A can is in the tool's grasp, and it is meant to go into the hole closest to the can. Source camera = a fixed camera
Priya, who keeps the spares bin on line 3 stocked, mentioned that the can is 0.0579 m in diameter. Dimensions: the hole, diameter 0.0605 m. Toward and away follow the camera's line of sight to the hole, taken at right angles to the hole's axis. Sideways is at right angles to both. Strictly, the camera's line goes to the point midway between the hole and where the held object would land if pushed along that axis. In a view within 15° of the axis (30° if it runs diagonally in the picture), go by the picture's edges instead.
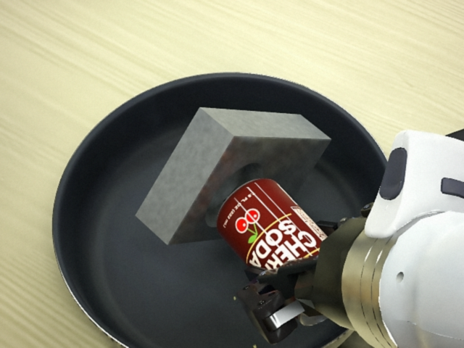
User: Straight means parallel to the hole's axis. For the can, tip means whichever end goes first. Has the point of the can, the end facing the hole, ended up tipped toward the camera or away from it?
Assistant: Away from it
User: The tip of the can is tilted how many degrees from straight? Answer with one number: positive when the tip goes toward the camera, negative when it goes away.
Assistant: -6°
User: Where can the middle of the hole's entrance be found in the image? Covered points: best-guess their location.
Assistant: (234, 195)
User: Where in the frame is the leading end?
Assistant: (243, 203)
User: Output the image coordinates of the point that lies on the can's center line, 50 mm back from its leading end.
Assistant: (284, 248)
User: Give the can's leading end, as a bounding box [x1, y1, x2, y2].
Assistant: [215, 177, 271, 229]
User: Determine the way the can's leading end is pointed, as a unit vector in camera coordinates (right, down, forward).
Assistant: [-0.58, -0.64, 0.51]
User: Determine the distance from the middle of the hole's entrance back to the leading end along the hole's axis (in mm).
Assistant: 9 mm
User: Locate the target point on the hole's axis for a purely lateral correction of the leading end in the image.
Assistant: (243, 202)
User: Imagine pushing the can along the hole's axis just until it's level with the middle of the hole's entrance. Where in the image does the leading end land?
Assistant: (235, 196)
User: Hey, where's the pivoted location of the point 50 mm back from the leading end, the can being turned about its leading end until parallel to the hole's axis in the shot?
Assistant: (291, 244)
